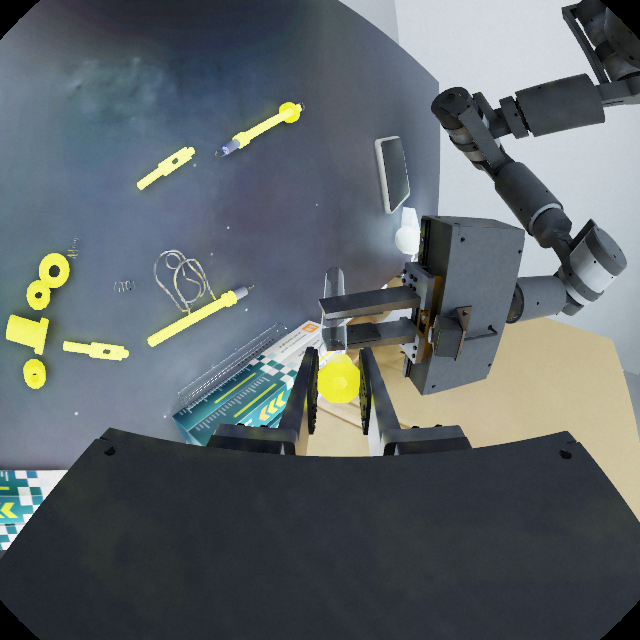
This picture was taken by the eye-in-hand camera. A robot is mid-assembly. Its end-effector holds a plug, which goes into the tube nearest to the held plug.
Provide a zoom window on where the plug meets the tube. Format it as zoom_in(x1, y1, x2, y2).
zoom_in(300, 320, 400, 420)
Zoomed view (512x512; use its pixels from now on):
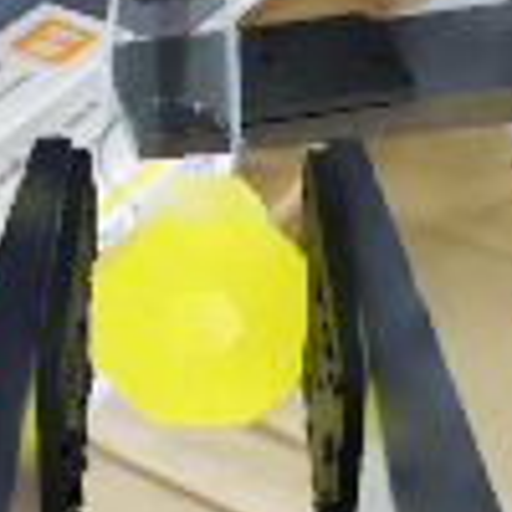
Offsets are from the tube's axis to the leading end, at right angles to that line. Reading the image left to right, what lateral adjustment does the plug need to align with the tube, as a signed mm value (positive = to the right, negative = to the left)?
-4.1 mm
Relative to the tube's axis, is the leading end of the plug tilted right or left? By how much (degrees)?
0°
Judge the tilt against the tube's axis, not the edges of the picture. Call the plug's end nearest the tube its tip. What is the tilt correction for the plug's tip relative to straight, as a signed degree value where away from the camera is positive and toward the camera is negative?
-17°
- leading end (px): (201, 230)
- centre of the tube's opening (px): (169, 160)
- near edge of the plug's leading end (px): (202, 166)
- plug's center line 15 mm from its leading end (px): (201, 277)
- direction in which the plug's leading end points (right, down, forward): [0.06, -0.20, 0.98]
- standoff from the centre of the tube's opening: 14.7 mm
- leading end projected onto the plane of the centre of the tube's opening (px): (200, 159)
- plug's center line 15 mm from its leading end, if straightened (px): (201, 311)
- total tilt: 17°
